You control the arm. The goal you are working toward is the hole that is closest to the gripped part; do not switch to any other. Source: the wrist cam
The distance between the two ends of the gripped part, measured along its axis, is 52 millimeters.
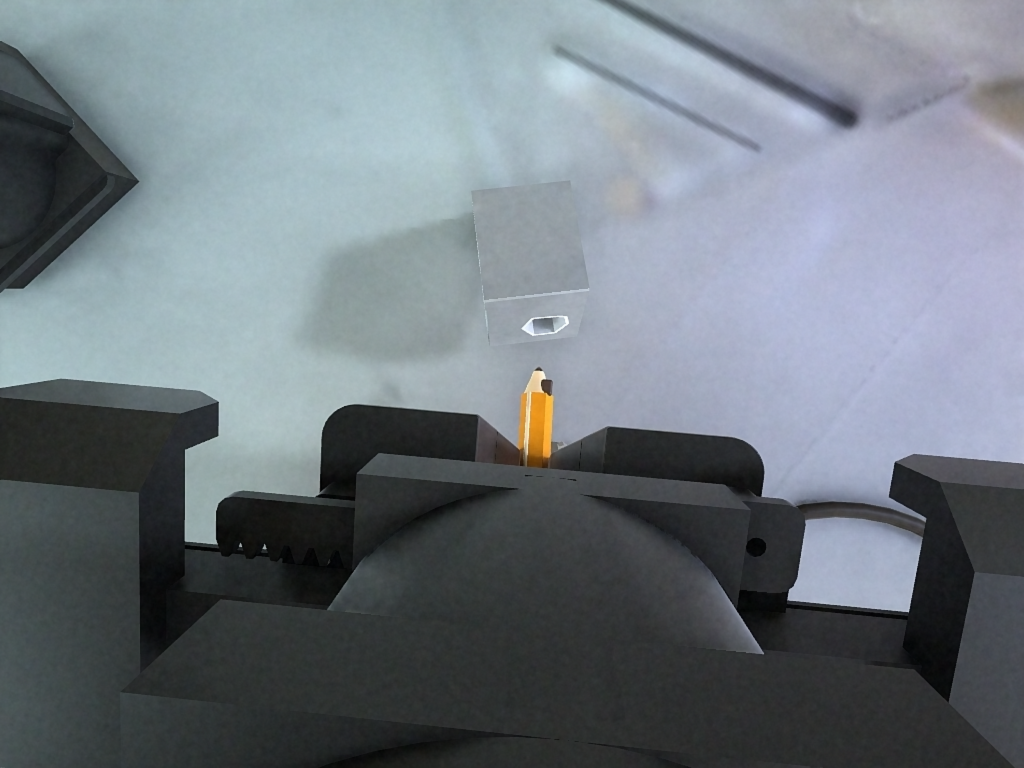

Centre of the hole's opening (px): (545, 325)
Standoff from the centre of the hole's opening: 11 mm
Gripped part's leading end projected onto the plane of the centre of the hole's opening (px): (534, 332)
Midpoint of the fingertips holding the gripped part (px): (536, 469)
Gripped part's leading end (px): (539, 364)

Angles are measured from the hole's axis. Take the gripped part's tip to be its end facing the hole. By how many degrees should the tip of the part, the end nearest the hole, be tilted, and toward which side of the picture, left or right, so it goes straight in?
11.1° to the left

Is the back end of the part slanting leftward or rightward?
It slants leftward.
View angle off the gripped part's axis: 75.3°

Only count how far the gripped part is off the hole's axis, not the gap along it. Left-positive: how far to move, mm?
-4 mm

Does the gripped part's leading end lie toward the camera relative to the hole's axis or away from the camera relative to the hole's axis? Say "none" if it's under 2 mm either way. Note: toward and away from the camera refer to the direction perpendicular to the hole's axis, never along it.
Away

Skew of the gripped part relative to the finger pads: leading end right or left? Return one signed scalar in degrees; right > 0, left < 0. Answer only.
-1.5

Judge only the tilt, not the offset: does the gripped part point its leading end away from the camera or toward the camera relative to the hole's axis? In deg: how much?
Toward, 4.3°
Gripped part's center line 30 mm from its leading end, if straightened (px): (552, 457)
